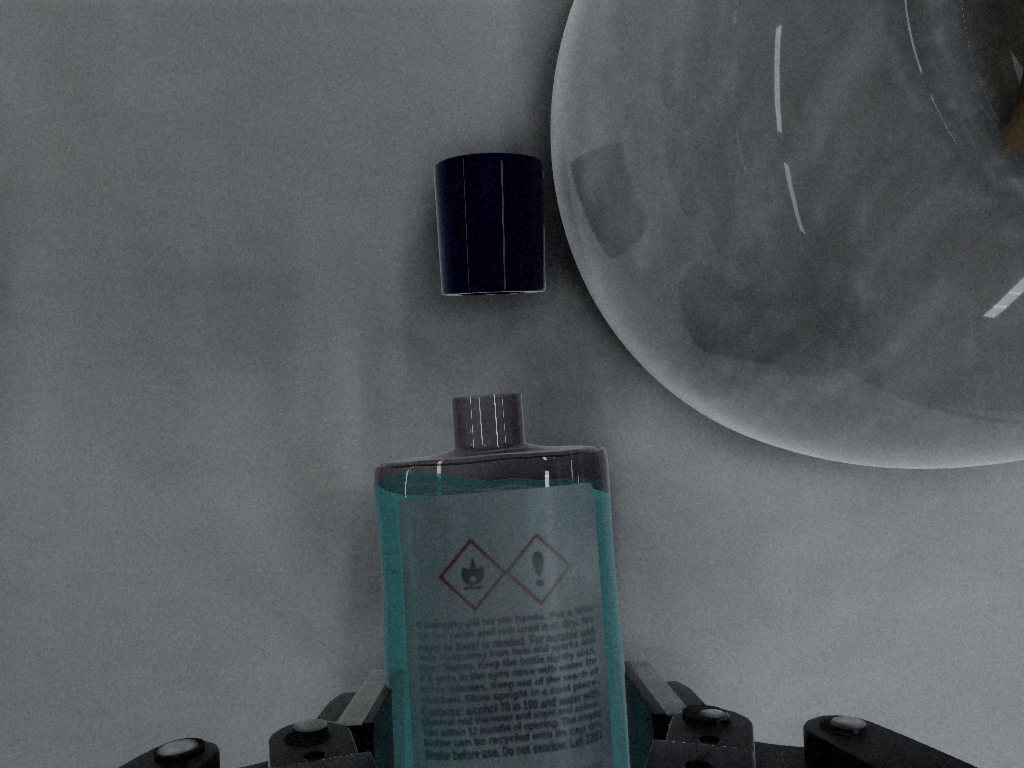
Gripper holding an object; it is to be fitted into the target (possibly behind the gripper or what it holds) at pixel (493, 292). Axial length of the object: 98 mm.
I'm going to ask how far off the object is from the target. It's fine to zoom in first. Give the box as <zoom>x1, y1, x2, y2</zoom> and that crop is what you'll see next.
<zoom>170, 240, 610, 680</zoom>
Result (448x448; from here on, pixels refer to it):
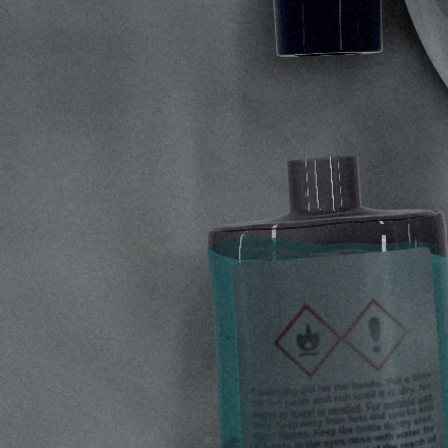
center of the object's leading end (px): [322, 158]
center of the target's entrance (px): [329, 53]
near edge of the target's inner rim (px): [330, 51]
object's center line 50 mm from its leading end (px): [339, 401]
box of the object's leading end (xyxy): [286, 155, 357, 161]
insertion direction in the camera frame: [-0.06, -0.99, -0.09]
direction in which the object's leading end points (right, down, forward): [-0.07, -1.00, 0.05]
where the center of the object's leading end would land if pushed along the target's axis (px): [315, 53]
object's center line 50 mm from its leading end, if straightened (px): [336, 388]
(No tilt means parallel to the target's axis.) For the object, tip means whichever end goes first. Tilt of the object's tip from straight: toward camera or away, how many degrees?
Away, 8°
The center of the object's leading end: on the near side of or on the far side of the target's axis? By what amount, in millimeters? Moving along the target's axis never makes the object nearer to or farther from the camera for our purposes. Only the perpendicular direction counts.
Unclear from this view: probably between 14.0 mm to the near side and 8.0 mm to the far side. I'd look again from closer, or from another side.
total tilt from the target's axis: 8 deg
